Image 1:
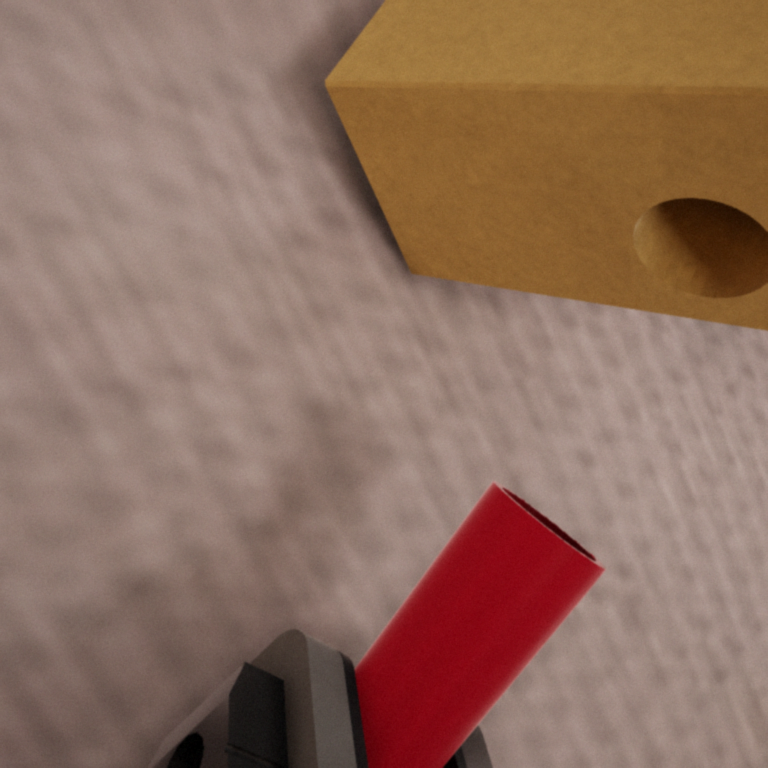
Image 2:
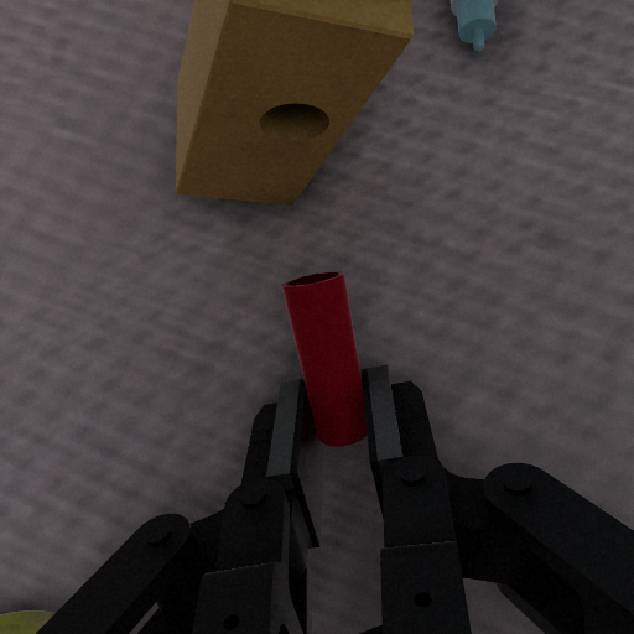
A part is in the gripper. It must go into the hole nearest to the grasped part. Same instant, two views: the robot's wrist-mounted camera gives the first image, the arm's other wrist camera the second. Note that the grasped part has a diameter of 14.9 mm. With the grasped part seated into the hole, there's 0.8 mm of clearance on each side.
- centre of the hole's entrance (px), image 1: [702, 250]
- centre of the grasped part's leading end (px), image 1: [548, 523]
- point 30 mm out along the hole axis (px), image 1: [614, 460]
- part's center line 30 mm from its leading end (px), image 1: [381, 738]
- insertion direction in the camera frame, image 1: [0.46, -0.79, 0.41]
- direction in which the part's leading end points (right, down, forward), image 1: [0.60, -0.80, -0.05]
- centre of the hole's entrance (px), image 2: [294, 123]
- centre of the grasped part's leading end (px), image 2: [312, 278]
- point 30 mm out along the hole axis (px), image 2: [299, 241]
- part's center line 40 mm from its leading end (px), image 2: [344, 434]
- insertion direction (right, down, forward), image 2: [-0.04, -0.97, 0.24]
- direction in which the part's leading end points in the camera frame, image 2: [-0.20, -0.96, -0.21]
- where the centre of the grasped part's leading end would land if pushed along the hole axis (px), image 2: [306, 137]
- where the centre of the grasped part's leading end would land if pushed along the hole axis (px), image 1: [659, 272]
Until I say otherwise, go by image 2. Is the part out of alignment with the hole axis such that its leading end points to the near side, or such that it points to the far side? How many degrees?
near side, 26°
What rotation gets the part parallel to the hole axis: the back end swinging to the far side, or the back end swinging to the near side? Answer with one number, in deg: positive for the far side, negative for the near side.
-26
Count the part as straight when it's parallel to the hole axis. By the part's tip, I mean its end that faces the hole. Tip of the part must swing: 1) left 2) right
2
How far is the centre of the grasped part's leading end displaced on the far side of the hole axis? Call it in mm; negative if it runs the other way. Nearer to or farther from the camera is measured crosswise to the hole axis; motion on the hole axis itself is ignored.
7
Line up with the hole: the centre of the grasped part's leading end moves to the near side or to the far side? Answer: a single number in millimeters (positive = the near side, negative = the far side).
7
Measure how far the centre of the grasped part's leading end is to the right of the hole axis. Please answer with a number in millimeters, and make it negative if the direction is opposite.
3
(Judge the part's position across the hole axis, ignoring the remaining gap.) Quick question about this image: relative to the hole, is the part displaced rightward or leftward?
It's displaced rightward.
